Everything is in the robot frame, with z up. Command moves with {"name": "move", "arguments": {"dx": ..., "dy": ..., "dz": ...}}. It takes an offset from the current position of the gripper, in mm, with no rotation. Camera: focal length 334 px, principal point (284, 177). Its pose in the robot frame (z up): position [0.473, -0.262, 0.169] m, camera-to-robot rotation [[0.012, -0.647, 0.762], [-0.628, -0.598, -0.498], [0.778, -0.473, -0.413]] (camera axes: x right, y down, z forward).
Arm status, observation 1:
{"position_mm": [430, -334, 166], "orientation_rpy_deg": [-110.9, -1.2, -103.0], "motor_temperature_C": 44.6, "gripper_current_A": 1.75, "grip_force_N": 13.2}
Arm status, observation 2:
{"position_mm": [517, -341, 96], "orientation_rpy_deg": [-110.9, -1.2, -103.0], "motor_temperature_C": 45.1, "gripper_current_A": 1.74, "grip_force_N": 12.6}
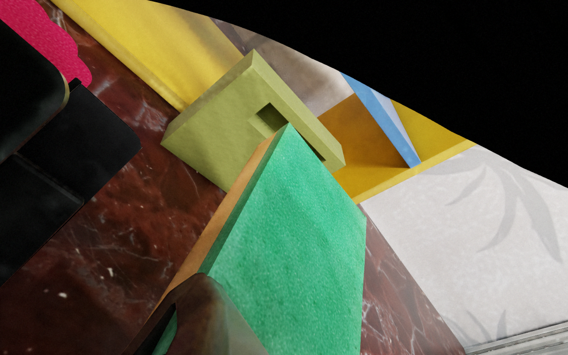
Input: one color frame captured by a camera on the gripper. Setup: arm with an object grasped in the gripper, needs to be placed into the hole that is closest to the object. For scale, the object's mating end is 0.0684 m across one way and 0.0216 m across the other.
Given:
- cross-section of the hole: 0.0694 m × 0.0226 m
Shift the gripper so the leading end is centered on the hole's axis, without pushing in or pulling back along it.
{"name": "move", "arguments": {"dx": 1, "dy": -18, "dz": -29}}

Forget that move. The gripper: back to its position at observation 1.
{"name": "move", "arguments": {"dx": -87, "dy": 7, "dz": 70}}
